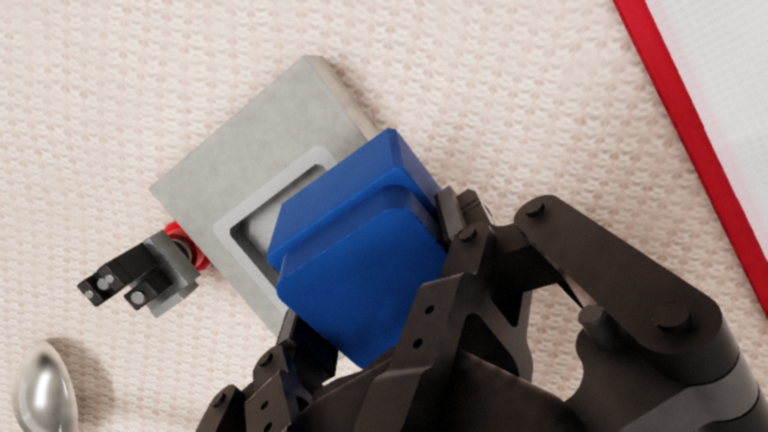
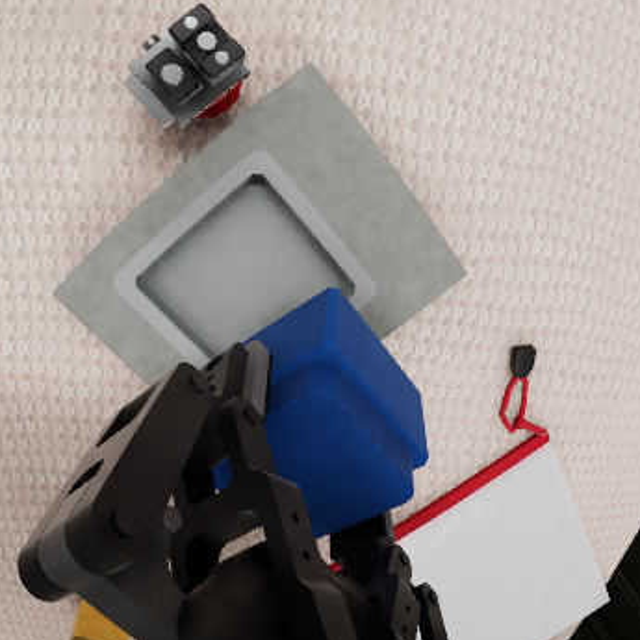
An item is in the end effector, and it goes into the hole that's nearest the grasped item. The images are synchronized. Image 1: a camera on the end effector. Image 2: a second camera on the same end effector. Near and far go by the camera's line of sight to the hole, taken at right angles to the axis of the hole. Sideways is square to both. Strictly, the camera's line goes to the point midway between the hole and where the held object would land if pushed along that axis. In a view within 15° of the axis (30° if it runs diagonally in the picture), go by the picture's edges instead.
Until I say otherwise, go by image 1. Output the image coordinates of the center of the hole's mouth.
(312, 248)

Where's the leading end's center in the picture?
(377, 217)

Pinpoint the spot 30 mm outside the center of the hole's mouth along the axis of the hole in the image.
(292, 274)

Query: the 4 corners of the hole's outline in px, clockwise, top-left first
(226, 231), (319, 160), (399, 266), (305, 325)

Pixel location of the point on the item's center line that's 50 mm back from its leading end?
(383, 294)

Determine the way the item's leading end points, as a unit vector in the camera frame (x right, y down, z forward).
[-0.05, -0.51, 0.86]

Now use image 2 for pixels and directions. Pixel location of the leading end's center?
(315, 380)

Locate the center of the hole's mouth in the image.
(246, 284)

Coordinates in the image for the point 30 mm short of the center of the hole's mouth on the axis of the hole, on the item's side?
(249, 309)

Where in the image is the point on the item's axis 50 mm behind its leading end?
(304, 475)

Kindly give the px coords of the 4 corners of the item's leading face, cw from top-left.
(206, 365), (334, 282), (423, 395), (300, 457)

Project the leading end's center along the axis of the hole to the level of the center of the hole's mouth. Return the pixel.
(309, 362)

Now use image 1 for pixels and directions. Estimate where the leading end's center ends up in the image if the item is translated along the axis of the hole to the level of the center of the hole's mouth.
(382, 206)

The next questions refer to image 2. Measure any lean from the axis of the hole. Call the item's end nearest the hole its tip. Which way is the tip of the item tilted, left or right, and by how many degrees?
Right, 14.3 degrees

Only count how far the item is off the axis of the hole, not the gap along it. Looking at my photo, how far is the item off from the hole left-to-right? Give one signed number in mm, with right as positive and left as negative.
+16.2 mm

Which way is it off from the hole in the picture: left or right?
Right

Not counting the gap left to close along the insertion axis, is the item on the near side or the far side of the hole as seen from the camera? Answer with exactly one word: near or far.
far

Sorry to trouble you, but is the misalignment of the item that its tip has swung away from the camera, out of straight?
No

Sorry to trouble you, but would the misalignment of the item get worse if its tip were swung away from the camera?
No
